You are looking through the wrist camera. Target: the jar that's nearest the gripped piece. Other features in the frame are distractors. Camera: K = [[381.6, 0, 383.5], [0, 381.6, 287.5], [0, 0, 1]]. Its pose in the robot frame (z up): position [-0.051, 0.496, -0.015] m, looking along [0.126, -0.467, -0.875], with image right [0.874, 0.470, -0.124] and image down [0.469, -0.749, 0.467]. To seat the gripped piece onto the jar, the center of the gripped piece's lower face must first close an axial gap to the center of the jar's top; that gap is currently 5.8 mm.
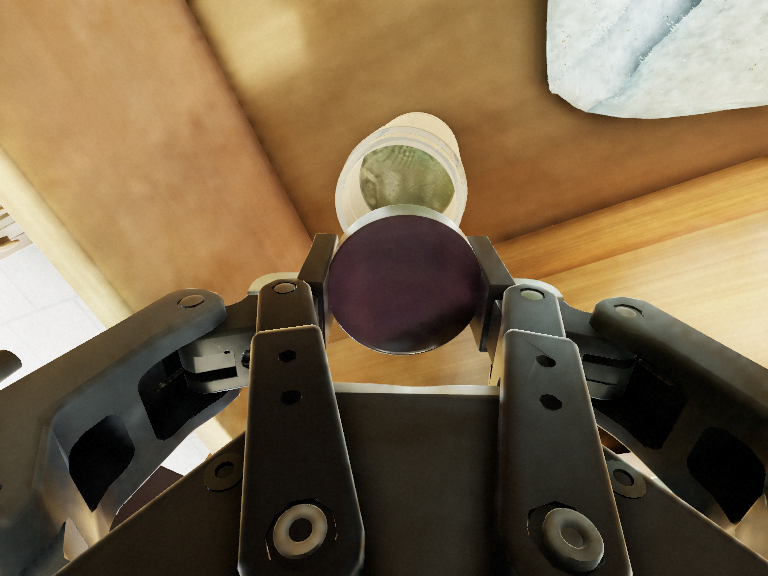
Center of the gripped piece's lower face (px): (402, 274)
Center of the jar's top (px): (398, 205)
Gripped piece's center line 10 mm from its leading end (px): (404, 289)
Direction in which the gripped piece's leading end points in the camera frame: [0.01, -0.44, 0.90]
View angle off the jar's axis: 17°
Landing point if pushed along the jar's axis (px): (404, 267)
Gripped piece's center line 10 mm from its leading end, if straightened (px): (399, 290)
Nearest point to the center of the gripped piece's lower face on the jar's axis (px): (396, 211)

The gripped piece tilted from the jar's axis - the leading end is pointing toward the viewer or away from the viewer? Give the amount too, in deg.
Away, 3°

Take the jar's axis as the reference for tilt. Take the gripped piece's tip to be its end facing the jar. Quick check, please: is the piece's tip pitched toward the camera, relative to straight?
No

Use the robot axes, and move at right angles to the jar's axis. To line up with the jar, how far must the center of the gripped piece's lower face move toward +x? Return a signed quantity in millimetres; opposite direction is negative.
-11.5

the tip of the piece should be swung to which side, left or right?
right

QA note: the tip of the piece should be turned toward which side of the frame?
Right

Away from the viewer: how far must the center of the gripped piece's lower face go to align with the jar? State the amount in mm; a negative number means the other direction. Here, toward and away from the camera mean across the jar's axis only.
-19.1

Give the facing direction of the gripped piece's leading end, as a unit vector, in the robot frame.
[-0.09, -0.09, -0.99]

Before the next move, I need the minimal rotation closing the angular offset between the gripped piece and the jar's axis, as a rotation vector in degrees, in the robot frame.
[5, -5, 0]

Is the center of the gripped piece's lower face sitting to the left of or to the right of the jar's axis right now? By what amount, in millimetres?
Right, 6.3 mm

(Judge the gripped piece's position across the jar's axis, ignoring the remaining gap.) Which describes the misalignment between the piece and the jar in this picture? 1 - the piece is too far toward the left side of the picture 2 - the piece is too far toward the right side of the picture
2
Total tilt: 7°
